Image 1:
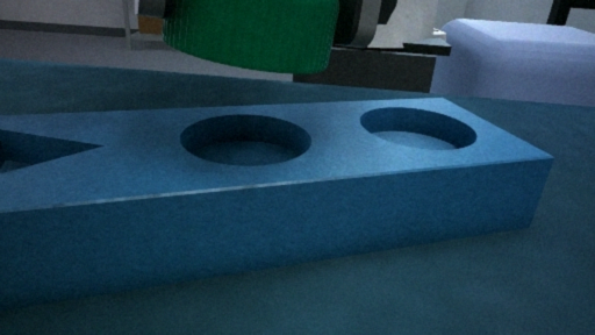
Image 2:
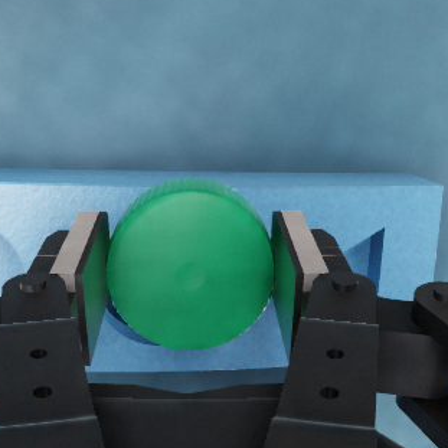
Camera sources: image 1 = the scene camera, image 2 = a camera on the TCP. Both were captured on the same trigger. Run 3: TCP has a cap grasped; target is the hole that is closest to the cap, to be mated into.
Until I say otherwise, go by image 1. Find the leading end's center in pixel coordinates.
(247, 50)
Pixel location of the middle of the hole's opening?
(246, 136)
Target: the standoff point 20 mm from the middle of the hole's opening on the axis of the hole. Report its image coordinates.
(247, 77)
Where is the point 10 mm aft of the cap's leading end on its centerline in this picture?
(252, 9)
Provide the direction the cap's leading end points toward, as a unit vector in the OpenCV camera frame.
[-0.19, 0.89, 0.41]
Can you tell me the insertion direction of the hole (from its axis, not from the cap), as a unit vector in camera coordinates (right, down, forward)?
[-0.06, 0.89, 0.45]
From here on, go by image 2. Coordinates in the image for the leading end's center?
(190, 255)
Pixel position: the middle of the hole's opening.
(161, 285)
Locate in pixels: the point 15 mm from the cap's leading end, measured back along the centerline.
(190, 272)
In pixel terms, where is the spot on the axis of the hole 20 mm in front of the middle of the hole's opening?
(167, 307)
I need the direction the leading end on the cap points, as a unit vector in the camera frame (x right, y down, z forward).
[0.01, -0.09, 1.00]
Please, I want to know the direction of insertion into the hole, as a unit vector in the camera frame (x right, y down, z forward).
[-0.12, -0.10, 0.99]
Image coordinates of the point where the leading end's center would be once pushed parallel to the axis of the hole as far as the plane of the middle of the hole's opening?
(177, 226)
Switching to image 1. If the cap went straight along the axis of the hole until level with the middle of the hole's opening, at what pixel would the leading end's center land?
(245, 164)
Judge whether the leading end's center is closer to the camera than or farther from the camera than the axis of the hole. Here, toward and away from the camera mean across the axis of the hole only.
closer
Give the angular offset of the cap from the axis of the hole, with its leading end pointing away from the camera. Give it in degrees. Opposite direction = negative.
-1
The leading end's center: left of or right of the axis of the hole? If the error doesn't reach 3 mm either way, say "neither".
neither
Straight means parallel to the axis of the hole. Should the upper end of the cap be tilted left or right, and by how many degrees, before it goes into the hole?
Left, 7 degrees
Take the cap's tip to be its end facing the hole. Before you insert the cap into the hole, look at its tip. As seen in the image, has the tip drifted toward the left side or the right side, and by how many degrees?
The left side, 7 degrees
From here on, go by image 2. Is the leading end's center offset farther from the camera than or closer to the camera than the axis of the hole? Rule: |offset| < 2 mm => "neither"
closer
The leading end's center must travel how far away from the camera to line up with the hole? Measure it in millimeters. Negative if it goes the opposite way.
17.0
